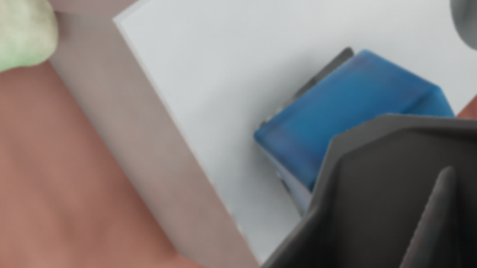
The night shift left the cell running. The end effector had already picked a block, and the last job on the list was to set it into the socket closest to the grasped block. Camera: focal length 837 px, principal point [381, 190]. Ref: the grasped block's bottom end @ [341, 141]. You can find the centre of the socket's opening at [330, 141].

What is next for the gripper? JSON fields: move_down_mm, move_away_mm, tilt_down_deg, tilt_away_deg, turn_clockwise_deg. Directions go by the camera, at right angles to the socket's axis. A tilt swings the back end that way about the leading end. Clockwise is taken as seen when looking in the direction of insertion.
{"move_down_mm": 0.6, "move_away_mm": 2.7, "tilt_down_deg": -13, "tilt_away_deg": 15, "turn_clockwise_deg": 6}
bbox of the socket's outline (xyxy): [254, 44, 394, 237]
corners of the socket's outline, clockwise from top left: [254, 129], [350, 44], [394, 152], [311, 237]
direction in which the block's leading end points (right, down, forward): [-0.47, -0.37, 0.80]
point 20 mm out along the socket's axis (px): [395, 157]
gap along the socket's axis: 6 mm
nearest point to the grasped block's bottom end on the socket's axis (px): [348, 146]
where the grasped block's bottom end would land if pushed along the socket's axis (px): [323, 137]
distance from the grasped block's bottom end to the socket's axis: 3 mm
